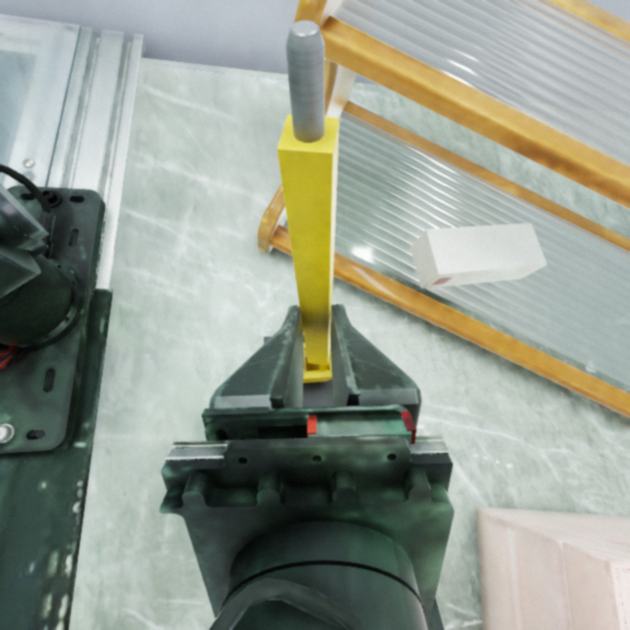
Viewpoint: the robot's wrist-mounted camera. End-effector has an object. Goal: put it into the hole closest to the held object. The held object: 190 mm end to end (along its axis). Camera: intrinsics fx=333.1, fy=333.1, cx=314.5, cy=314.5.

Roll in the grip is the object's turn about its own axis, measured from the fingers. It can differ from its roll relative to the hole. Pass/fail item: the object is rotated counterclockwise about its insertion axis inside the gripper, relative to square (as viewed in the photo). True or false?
False
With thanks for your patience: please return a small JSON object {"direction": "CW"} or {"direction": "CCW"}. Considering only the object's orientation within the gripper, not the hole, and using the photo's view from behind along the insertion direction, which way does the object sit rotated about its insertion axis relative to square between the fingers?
{"direction": "CW"}
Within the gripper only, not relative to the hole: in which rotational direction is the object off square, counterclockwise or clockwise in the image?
Clockwise
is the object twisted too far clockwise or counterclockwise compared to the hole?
clockwise
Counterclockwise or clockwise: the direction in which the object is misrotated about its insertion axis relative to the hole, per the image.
clockwise
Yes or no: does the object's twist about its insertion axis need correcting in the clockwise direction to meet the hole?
No
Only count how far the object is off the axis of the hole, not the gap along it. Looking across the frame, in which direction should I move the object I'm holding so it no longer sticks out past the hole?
To the left.
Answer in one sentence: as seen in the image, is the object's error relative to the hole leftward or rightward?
Its error is rightward.
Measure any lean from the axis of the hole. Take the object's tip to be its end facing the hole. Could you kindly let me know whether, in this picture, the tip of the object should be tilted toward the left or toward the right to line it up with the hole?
The tip should be tilted toward the left.
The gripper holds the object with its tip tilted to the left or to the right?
The tip is tilted to the right.
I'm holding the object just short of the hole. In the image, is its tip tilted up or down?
Down
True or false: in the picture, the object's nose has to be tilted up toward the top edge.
True
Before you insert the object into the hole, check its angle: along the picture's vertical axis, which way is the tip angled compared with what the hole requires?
Down
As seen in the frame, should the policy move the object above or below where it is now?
Below
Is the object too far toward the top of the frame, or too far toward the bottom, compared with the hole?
Too far toward the top
